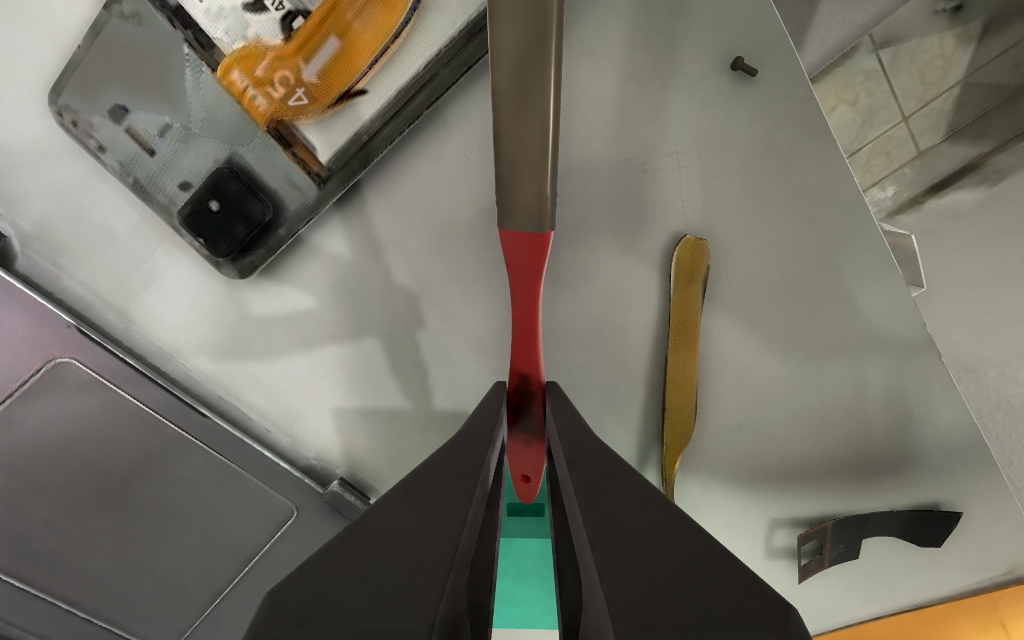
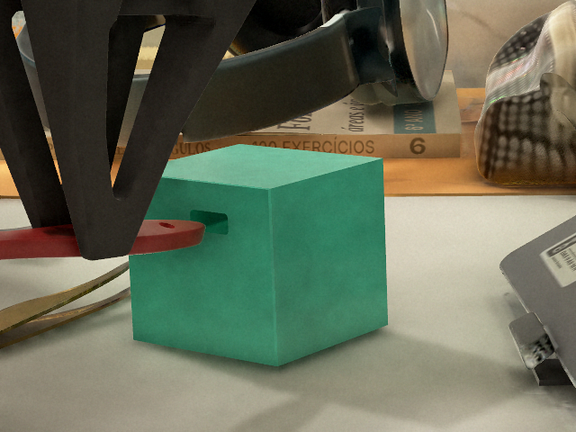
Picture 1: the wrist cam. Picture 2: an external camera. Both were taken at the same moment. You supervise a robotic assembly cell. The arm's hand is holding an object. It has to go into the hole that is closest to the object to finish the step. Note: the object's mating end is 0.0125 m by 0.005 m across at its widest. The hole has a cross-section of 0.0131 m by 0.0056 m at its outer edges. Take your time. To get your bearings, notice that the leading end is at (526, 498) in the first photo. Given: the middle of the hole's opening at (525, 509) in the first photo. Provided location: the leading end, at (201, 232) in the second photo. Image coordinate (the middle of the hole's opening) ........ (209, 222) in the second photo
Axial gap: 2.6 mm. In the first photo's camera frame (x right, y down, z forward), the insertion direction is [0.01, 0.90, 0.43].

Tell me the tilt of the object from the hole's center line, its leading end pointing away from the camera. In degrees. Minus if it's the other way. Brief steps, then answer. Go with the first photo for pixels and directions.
If it were straight, the object would be seen about 41° from end-on
It's seen about 32° from end-on
Its tail end leans 41 - 32 = 9° towards the camera, so its leading end points away from the camera
=> 9

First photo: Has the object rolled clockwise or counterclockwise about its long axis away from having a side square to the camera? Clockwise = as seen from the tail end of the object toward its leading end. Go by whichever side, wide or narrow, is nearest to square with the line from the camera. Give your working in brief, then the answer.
Across its leading end, its midline runs from (520, 497) to (533, 500)
Square to the camera, that would run from (520, 498) to (533, 498)
So it's rolled about 14° clockwise
=> clockwise

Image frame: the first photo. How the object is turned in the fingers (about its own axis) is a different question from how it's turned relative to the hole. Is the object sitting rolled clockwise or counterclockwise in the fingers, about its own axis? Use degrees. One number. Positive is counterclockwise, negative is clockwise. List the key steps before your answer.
Across its leading end, its midline runs from (520, 497) to (533, 500)
Square in the fingers, that would run from (520, 498) to (533, 498)
So it's rolled about 14° clockwise
=> -14

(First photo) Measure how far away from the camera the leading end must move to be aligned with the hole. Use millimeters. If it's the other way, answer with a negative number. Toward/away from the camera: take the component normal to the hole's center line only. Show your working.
The first photo: leading end at (526, 498), hole at (525, 509)
The second photo: leading end at (201, 232), hole at (209, 222)
Let g be the gap along the axis, d the offset away from the first photo's camera, and s the offset to the right in the first photo
s ≈ 0.4 mm
In the first photo it looks 3.4 mm out along the axis: 0.63 g + 0.77 d = 3.4
In the second photo it looks 2.0 mm across the axis (down is positive): 0.95 d - 0.31 s = 2.0
Solving: g = 2.7 mm, d = 2.2 mm
=> -2.2

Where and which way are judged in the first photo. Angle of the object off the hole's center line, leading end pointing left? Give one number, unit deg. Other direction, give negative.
0

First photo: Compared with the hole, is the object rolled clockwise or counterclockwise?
clockwise

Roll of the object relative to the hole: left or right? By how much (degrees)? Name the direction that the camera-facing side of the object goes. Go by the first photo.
14° left

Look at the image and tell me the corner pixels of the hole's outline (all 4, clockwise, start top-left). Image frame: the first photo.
(506, 502), (544, 502), (545, 517), (505, 516)

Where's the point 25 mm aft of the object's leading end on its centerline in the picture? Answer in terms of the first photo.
(526, 450)

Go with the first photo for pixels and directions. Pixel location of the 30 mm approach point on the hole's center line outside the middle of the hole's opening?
(525, 440)

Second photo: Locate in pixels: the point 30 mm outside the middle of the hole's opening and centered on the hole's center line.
(130, 244)

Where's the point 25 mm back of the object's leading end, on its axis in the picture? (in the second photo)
(136, 236)

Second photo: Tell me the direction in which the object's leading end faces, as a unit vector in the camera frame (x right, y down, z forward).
[0.62, -0.04, 0.78]

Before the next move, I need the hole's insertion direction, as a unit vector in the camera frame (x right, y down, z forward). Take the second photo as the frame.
[0.63, -0.18, 0.76]

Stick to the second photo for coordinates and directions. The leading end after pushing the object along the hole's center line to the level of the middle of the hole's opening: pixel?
(208, 230)

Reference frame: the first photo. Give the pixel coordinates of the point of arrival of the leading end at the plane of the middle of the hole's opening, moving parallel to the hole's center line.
(526, 504)

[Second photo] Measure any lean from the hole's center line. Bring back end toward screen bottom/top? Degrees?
Toward screen bottom, 8°

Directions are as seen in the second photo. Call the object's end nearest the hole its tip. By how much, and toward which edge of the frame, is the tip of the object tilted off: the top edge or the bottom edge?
8° toward the bottom edge
